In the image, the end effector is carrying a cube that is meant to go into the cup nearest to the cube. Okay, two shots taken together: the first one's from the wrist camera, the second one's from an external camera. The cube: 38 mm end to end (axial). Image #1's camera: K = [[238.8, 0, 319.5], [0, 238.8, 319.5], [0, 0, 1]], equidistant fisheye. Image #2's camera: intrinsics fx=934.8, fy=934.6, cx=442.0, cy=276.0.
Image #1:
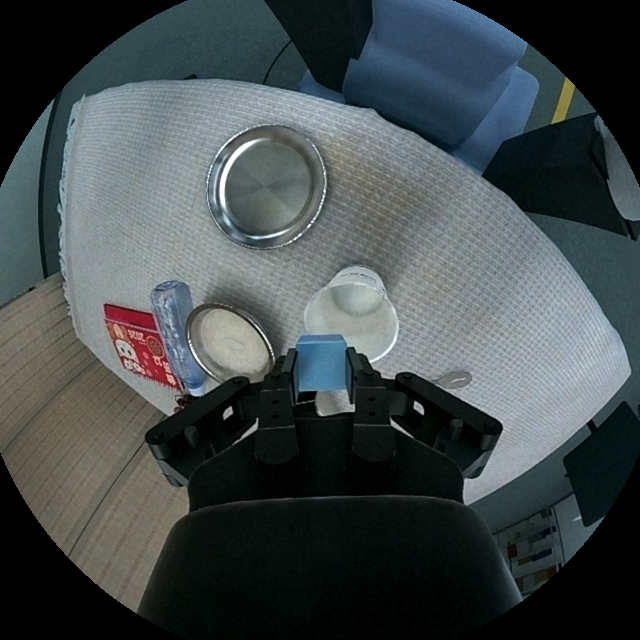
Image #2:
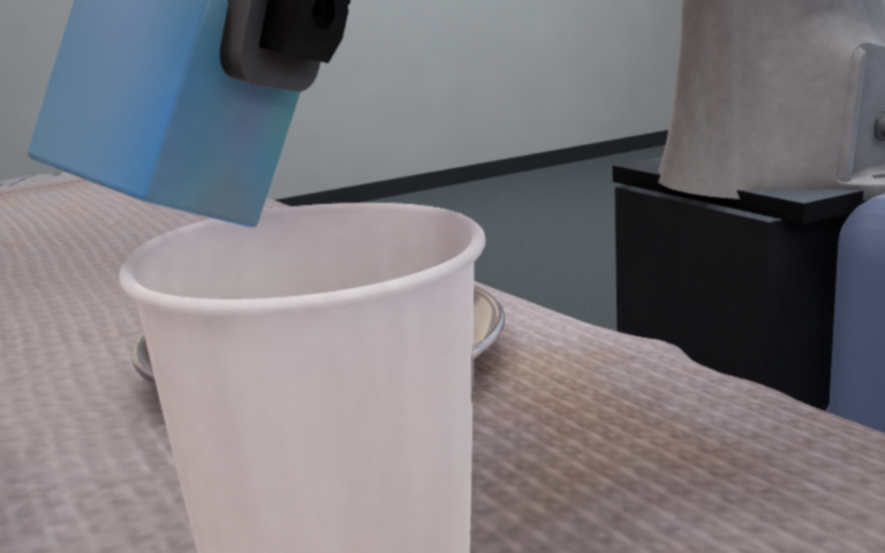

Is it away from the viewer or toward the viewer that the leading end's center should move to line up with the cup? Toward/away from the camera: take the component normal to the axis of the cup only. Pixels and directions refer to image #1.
toward
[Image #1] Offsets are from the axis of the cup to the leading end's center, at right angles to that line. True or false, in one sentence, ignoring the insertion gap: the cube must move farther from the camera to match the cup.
False, it must not move farther from the camera.
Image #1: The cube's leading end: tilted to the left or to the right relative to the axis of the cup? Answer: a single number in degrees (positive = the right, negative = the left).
-6
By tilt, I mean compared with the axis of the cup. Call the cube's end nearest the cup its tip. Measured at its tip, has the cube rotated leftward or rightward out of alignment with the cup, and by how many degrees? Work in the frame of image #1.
Leftward, 6°
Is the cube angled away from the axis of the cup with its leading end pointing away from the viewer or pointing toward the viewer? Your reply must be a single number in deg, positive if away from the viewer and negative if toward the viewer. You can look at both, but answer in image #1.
25
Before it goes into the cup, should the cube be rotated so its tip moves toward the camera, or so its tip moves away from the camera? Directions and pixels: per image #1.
It should be rotated so its tip moves toward the camera.
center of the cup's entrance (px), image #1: [350, 327]
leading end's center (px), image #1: [321, 354]
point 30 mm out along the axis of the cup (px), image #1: [346, 348]
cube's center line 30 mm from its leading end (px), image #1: [321, 364]
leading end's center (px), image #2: [145, 194]
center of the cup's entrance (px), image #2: [298, 248]
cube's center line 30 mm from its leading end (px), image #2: [192, 46]
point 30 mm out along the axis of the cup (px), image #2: [281, 99]
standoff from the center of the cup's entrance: 14.1 mm
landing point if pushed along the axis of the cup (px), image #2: [156, 264]
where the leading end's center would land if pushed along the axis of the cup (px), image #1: [324, 344]
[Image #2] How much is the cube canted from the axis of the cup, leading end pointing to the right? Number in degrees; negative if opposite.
-25
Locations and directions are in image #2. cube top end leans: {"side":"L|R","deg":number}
{"side":"R","deg":25}
